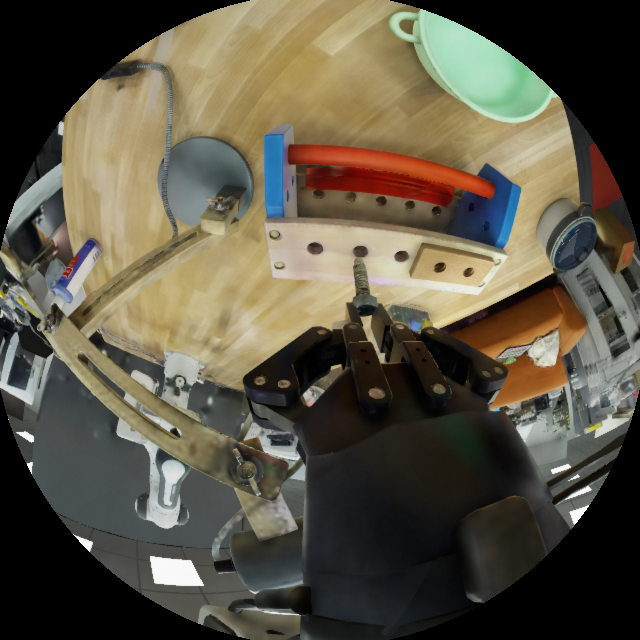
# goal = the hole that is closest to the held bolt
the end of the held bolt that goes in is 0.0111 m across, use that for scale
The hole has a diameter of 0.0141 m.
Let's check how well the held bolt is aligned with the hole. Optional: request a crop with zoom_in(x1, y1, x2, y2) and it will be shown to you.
zoom_in(310, 230, 410, 330)
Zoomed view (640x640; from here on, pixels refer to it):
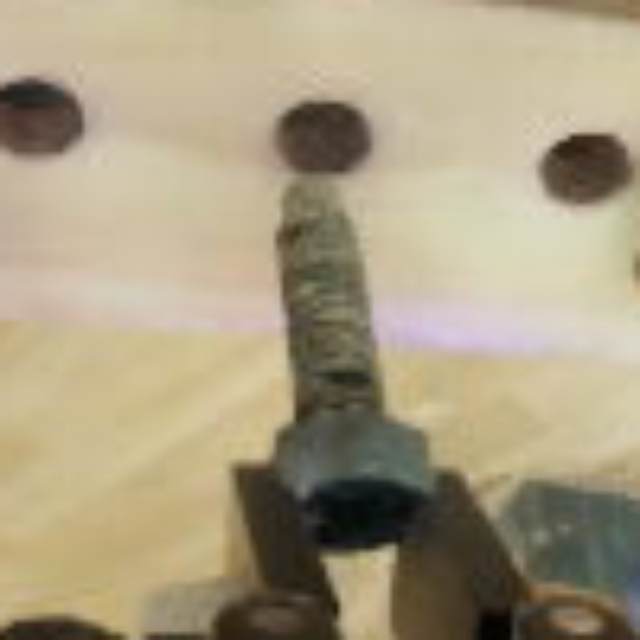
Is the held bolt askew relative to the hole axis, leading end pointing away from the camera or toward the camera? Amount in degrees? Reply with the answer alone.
Toward, 5°
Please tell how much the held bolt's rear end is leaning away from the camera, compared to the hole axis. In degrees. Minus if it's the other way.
5
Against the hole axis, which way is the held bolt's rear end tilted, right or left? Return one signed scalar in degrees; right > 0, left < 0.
1
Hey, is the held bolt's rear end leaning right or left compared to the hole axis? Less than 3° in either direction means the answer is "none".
none
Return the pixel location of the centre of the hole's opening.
(320, 139)
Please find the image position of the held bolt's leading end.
(311, 195)
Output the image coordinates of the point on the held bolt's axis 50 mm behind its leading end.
(351, 511)
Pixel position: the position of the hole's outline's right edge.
(370, 134)
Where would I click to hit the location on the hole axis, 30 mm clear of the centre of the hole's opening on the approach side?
(340, 292)
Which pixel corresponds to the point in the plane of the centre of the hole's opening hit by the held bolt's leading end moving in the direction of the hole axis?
(305, 142)
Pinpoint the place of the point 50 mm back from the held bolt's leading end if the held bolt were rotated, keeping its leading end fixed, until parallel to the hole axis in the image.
(342, 493)
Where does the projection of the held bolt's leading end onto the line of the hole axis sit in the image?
(327, 192)
